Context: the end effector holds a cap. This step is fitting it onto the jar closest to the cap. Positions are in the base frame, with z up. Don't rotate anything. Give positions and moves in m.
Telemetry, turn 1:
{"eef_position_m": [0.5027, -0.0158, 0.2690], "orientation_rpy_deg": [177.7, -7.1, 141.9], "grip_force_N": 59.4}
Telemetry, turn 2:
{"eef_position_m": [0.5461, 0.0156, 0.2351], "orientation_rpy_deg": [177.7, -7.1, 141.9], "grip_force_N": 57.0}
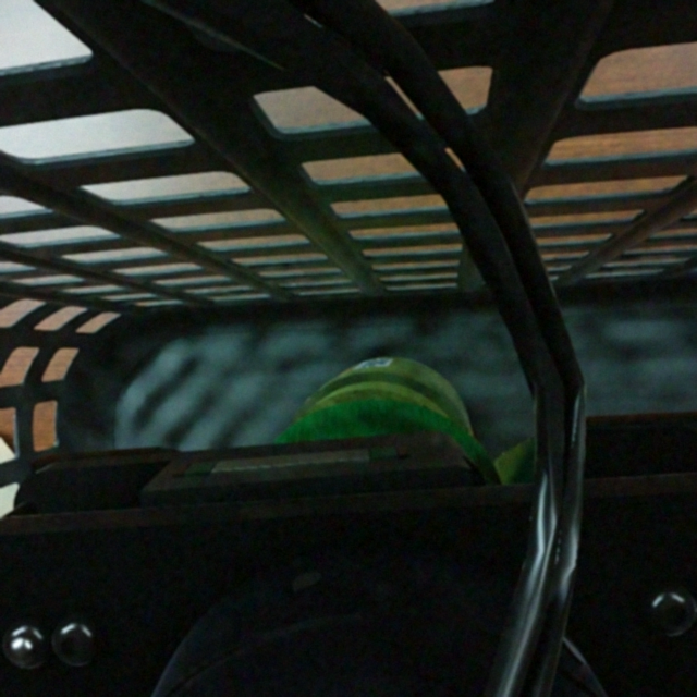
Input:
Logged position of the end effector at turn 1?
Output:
[0.5027, -0.0158, 0.2690]

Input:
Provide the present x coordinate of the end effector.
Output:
0.5461 m

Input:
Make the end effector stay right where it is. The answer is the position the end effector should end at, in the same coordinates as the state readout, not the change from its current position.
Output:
[0.5461, 0.0156, 0.2351]
